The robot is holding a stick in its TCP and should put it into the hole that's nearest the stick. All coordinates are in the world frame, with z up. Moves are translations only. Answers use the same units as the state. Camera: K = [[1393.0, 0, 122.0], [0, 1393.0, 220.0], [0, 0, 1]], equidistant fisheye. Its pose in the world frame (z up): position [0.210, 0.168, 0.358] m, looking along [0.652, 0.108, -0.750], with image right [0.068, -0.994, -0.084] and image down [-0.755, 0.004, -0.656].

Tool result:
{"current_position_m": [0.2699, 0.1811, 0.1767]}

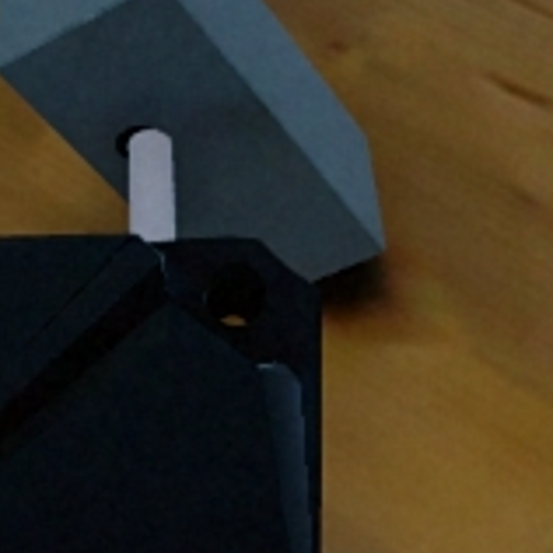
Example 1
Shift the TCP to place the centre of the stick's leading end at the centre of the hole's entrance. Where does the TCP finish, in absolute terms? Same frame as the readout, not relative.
[0.2754, 0.1836, 0.1706]

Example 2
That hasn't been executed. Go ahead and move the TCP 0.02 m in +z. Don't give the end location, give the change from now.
[0.0000, 0.0000, 0.0200]
